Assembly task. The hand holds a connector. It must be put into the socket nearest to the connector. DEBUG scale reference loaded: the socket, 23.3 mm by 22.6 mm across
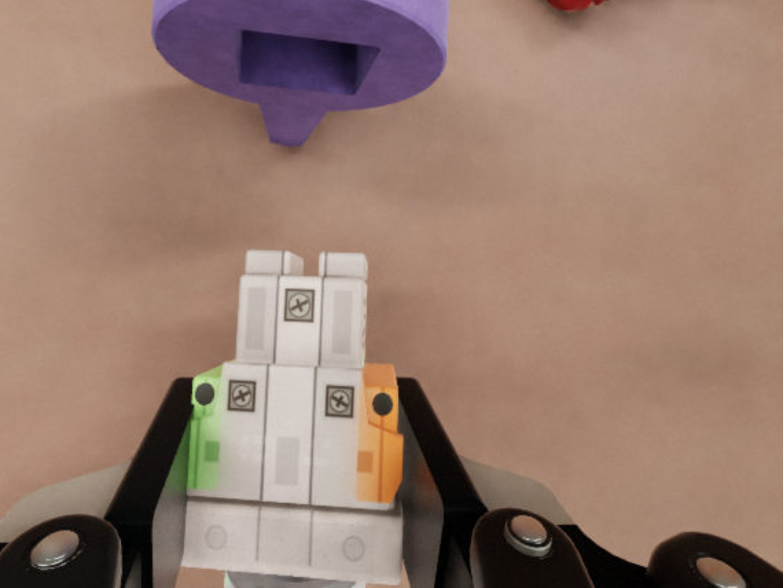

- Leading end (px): [310, 254]
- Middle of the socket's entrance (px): [302, 67]
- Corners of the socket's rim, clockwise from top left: [231, 28], [382, 47], [354, 95], [239, 83]
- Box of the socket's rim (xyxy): [231, 28, 382, 95]
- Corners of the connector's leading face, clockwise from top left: [244, 249], [365, 252], [367, 259], [265, 256]
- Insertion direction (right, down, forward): [0.05, -1.00, 0.00]
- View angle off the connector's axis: 85.1°
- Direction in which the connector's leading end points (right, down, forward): [0.04, -1.00, 0.08]
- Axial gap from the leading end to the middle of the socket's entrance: 33.2 mm
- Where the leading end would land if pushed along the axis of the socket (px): [318, 89]
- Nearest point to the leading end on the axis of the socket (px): [293, 253]
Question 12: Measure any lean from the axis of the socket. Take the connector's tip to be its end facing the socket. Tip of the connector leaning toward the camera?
No
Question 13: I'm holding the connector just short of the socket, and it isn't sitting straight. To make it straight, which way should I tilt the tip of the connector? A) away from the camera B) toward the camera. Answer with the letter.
B
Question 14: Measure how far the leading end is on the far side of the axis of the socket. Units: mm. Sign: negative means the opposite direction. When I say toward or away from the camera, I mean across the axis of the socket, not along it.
10.2
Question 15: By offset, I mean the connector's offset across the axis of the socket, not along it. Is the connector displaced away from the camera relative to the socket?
Yes
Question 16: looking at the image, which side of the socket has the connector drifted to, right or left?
right
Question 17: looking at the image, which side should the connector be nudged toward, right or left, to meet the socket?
left
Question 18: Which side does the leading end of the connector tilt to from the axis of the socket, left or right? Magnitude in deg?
0.1° left
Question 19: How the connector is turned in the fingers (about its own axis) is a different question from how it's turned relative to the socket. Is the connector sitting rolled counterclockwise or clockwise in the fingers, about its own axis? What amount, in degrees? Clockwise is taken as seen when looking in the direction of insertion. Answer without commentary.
11.6° counterclockwise
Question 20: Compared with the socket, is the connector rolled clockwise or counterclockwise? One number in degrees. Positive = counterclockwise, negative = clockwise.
14.4
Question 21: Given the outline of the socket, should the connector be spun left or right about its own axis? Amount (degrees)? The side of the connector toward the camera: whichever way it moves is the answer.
14.4° right
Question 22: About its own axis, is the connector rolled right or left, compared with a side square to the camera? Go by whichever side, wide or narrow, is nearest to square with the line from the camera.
Left
